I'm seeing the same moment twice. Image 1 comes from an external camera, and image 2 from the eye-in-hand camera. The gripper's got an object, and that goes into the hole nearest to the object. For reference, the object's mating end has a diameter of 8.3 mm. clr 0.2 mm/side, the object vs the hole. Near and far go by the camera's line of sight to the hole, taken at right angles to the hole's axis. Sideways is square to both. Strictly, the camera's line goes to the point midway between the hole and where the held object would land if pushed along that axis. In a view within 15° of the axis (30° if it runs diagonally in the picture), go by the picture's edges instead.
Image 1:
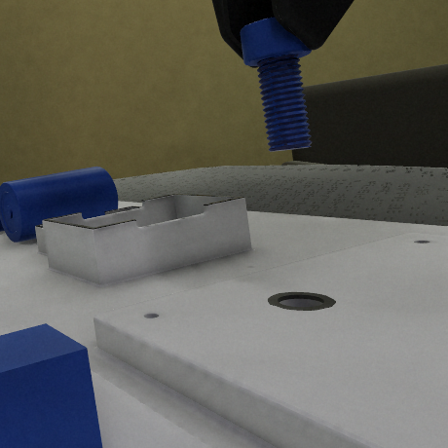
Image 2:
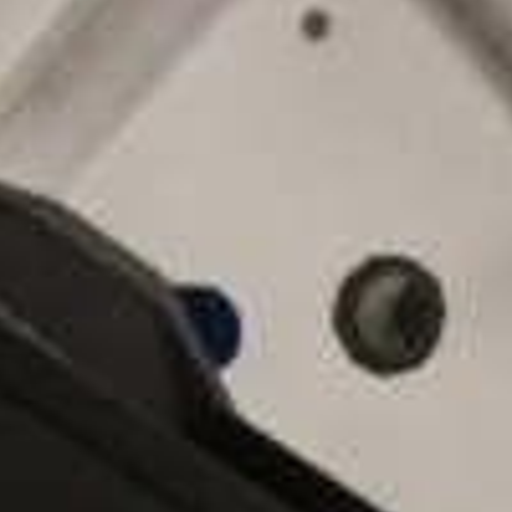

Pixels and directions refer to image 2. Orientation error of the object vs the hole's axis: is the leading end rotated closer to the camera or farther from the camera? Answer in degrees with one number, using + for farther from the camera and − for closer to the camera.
+5.9

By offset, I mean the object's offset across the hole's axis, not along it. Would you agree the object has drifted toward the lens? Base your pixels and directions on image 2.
No

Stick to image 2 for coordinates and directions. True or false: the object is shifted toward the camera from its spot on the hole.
False
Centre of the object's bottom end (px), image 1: (290, 149)
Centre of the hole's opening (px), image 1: (300, 300)
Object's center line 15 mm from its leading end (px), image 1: (281, 81)
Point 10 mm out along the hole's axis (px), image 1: (294, 256)
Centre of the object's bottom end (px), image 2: (200, 330)
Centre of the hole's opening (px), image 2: (388, 315)
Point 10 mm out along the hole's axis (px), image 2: (343, 314)
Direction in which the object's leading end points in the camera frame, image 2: [0.51, -0.05, 0.86]
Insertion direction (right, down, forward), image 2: [0.59, -0.03, 0.80]
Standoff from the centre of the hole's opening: 34.0 mm
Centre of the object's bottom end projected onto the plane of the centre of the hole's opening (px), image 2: (375, 330)
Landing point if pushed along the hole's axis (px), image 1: (310, 302)

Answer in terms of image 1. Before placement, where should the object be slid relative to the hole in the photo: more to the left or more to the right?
It should be slid more to the left.

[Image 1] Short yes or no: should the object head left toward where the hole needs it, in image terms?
Yes
